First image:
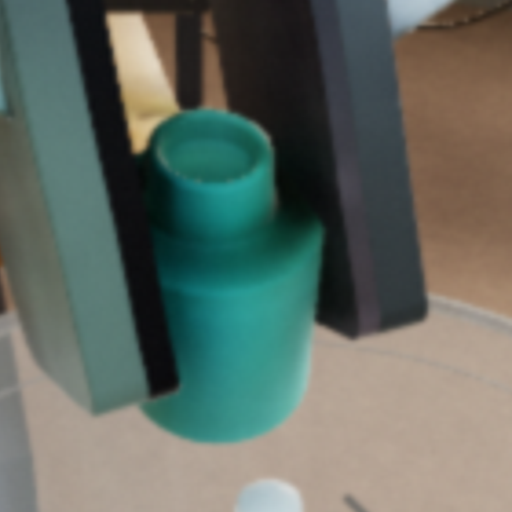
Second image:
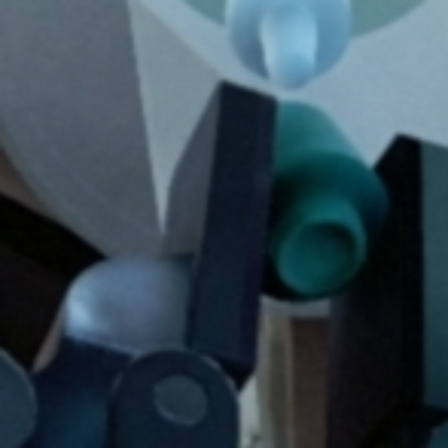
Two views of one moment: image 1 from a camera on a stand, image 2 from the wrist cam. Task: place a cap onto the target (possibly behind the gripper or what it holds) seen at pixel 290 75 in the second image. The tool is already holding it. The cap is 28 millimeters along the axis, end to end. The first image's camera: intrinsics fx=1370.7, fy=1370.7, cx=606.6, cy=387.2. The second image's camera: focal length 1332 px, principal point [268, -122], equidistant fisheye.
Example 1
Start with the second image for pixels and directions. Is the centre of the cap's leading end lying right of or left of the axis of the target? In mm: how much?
Left, 1.7 mm
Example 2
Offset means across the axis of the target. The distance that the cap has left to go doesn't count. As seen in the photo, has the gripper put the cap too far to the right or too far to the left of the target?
It has put it too far to the left.
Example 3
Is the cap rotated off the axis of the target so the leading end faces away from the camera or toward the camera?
Away
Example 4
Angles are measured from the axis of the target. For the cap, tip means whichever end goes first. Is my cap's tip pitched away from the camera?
Yes.
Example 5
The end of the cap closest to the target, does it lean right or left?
It leans left.
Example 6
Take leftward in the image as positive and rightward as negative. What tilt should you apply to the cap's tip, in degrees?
-10.4°
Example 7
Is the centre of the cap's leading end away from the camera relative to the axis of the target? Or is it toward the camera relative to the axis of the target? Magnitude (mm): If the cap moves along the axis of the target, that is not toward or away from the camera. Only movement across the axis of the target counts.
Away, 9.0 mm
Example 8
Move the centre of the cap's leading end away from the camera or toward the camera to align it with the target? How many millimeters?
Toward, 9.0 mm
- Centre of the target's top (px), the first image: [270, 488]
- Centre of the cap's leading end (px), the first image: [217, 372]
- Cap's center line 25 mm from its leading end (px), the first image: [211, 171]
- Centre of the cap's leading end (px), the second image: [278, 164]
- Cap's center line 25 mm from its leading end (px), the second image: [318, 245]
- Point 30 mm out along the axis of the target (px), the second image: [292, 192]
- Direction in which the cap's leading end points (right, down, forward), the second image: [-0.17, -0.16, 0.97]
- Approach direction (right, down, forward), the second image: [0.01, -0.30, 0.95]
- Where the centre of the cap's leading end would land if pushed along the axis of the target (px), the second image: [278, 135]
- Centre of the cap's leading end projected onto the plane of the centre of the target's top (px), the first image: [215, 437]
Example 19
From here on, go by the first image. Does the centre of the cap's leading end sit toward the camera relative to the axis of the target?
No
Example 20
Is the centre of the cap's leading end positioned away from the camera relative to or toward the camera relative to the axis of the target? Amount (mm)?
Away, 7.5 mm
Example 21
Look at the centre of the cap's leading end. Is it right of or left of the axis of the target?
Left
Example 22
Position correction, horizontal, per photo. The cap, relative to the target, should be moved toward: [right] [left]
Right
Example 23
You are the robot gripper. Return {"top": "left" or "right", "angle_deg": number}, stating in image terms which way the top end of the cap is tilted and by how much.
{"top": "left", "angle_deg": 1.7}
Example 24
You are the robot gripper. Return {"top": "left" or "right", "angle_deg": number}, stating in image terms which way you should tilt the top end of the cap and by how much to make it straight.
{"top": "right", "angle_deg": 1.7}
